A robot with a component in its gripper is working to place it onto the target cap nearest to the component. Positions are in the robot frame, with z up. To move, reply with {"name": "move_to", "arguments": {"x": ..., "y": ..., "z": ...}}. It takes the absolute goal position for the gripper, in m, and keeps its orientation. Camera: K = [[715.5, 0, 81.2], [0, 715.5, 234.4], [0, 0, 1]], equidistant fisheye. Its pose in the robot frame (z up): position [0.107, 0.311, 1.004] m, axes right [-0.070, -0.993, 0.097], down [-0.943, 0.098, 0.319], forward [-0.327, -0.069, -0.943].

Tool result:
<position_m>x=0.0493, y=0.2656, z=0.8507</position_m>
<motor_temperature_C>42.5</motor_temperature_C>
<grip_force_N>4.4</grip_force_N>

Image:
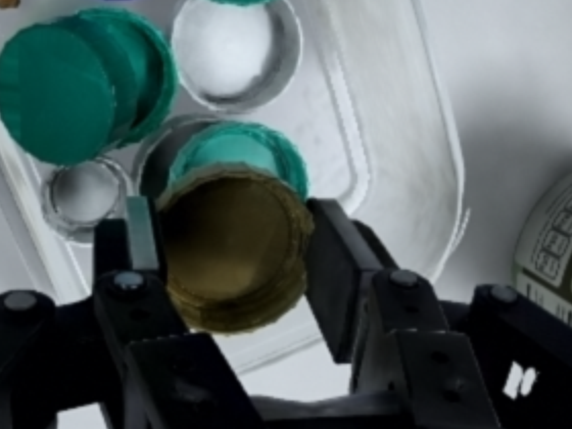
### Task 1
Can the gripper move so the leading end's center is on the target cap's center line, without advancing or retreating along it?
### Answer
{"name": "move_to", "arguments": {"x": 0.0501, "y": 0.2512, "z": 0.8507}}
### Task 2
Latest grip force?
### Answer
4.4 N
